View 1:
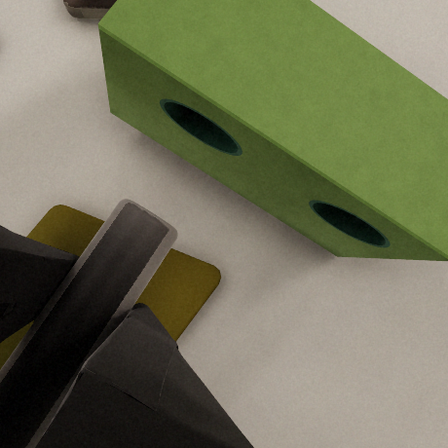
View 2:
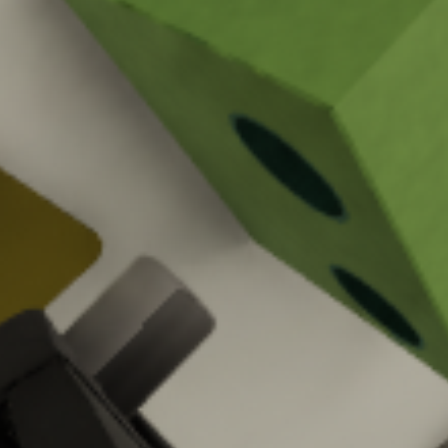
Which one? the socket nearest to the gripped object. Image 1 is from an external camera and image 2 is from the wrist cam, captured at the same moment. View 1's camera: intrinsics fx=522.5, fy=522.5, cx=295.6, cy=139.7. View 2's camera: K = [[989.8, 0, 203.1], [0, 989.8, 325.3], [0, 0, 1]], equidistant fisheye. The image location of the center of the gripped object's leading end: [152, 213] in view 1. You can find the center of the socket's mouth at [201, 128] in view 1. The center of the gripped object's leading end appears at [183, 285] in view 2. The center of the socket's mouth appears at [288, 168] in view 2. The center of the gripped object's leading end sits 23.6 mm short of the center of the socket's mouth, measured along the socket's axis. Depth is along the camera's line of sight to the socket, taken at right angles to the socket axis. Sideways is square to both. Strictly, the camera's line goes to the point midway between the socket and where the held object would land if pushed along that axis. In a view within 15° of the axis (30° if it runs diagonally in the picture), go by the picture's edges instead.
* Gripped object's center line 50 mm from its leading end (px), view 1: [14, 418]
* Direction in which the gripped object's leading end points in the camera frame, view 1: [0.50, -0.82, 0.29]
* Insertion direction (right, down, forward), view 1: [0.48, -0.81, 0.32]
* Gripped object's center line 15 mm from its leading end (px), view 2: [113, 357]
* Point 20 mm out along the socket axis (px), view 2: [199, 265]
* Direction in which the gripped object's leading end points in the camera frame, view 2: [0.69, -0.72, 0.04]
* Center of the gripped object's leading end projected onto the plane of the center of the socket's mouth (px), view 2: [287, 171]
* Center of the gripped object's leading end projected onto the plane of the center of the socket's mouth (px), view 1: [206, 133]
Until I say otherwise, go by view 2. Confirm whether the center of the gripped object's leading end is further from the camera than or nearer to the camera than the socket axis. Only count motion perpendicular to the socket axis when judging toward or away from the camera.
Further
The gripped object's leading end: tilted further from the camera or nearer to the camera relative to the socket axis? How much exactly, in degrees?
Nearer, 1°
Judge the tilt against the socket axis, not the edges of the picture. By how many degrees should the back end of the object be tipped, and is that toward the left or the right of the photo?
2°, toward the right.
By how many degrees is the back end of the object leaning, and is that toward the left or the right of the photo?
2°, toward the left.
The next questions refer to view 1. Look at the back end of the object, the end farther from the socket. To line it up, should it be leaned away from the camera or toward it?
Toward it
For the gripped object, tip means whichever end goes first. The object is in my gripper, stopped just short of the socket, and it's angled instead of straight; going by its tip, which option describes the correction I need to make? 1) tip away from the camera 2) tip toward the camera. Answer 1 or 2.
1
